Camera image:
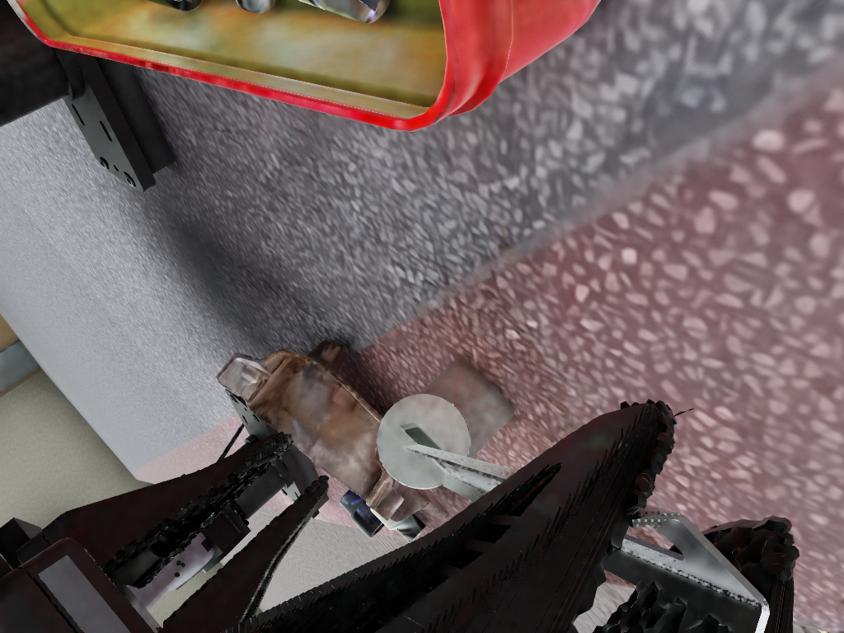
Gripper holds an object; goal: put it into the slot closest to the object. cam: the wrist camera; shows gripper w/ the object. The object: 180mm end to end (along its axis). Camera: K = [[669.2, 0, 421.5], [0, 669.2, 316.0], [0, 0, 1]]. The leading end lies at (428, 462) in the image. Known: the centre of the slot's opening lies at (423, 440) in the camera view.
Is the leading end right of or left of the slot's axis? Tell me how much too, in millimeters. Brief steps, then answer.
Leading end at (428, 462), slot at (423, 440)
Gap along the axis ≈ 26.2 mm
Pushed straight in, it lands at (431, 463)
Its miss has a component of 8.1 px right
Scale that way ≈ 2.4 px/mm
Offset = 8.1 / 2.4 = 3.4 mm
Final answer: Right, 3.4 mm
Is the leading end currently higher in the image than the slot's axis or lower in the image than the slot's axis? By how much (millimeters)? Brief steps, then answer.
Leading end at (428, 462), slot at (423, 440)
Gap along the axis ≈ 26.2 mm
Pushed straight in, it lands at (431, 463)
Its miss has a component of 22.6 px down in the image
Scale that way ≈ 2.45 px/mm
Offset = 22.6 / 2.45 = 9.2 mm
Final answer: Lower, 9.2 mm
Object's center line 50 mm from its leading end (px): (457, 473)
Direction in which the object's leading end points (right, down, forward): [-0.17, 0.14, 0.97]
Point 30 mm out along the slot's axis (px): (418, 437)
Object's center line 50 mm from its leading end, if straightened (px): (420, 460)
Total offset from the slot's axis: 9.8 mm
